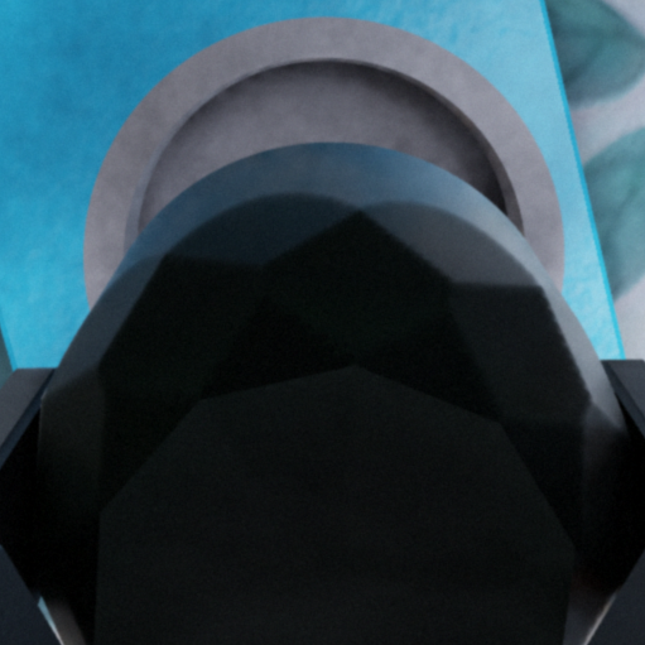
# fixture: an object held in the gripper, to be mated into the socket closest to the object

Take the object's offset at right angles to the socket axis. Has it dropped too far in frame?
Yes
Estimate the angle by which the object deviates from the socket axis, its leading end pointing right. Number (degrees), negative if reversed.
1
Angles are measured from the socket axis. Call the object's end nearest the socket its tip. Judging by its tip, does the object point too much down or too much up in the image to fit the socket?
up
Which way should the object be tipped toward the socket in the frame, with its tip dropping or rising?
dropping
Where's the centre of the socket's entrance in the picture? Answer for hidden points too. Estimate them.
(325,260)
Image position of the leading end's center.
(330,377)
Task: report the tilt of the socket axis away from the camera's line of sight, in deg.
8
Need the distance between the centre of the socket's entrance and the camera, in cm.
20.9 cm
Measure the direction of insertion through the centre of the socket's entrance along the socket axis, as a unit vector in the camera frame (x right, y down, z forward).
[-0.02, -0.10, 0.99]
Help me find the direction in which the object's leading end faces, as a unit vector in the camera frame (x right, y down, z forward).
[-0.01, -0.18, 0.98]
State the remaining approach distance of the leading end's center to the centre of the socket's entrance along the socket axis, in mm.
Unclear from nearly end-on: about 19 to 40 mm. A side view would help.
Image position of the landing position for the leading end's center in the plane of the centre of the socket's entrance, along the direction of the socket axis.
(327,331)
